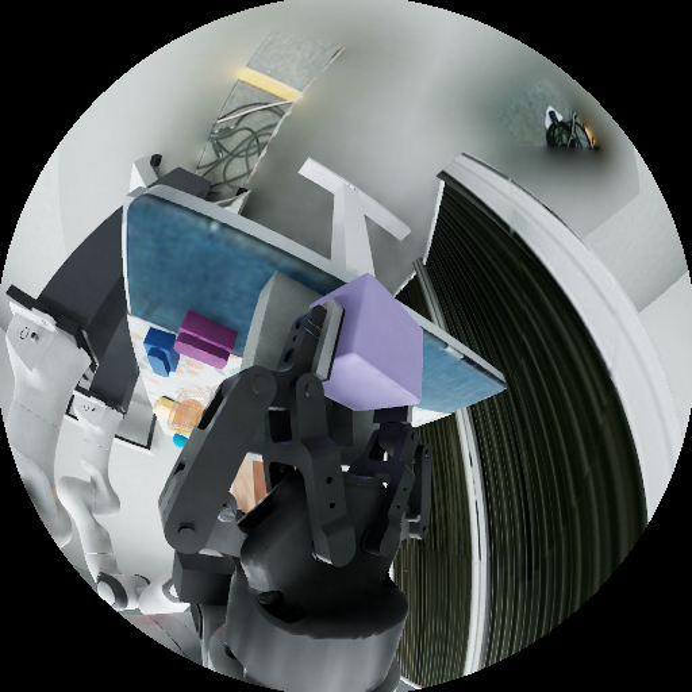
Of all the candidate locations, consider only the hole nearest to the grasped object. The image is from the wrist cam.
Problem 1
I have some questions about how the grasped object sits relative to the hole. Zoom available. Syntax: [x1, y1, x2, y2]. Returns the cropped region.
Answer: [230, 310, 450, 530]
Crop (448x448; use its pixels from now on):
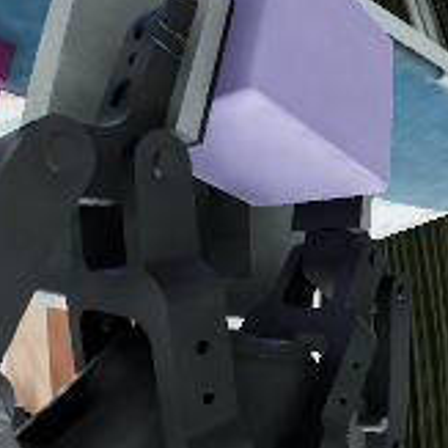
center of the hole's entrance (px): (180, 192)
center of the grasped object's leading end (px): (209, 103)
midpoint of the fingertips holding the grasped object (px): (275, 75)
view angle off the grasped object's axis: 45°
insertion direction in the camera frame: [-0.65, 0.44, 0.62]
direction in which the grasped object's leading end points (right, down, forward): [-0.72, 0.25, 0.65]
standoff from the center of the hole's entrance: 21.2 mm
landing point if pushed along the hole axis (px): (168, 129)
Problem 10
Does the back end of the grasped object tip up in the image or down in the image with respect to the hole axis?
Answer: down
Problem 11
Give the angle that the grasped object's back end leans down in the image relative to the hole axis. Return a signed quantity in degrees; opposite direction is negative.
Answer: 11
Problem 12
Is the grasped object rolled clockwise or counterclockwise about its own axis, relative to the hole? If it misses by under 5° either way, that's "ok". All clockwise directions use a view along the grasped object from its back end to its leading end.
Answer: clockwise
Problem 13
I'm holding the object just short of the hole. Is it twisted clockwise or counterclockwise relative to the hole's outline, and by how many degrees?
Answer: Clockwise, 6 degrees.
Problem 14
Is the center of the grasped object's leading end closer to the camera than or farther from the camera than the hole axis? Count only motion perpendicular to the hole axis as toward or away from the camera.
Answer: farther
